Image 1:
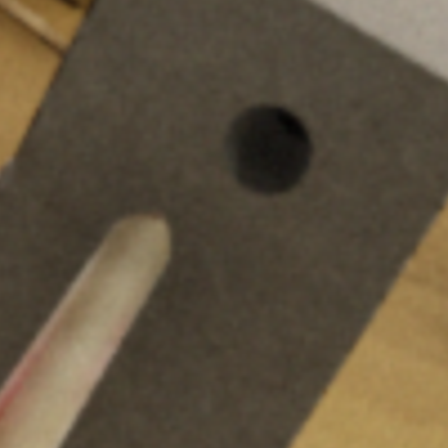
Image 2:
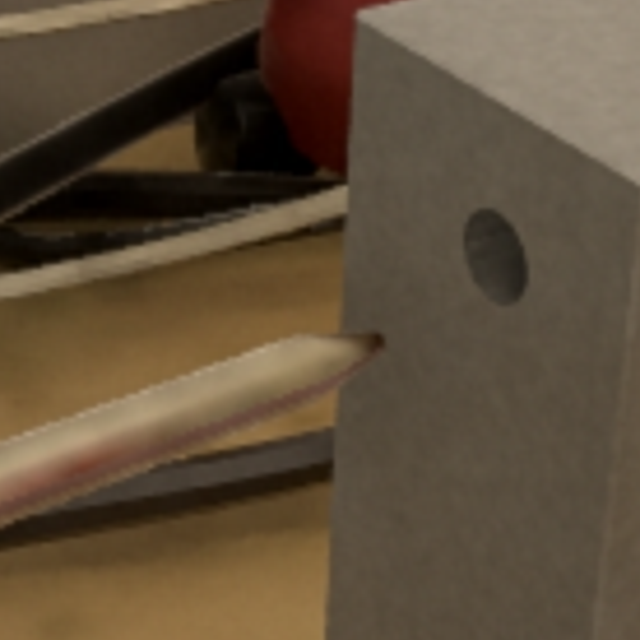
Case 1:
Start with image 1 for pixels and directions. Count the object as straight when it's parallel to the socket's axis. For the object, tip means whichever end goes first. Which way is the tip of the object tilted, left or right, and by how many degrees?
Left, 6 degrees
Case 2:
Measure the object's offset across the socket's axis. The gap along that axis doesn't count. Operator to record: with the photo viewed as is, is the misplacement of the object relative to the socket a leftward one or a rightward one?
Leftward
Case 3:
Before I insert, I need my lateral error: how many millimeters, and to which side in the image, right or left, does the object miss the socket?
8 mm, left
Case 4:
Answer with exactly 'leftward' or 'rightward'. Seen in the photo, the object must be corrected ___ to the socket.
rightward
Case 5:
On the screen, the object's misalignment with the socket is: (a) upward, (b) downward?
(b) downward
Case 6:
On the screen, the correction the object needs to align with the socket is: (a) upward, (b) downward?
(a) upward
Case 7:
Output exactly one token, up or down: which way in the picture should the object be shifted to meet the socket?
up
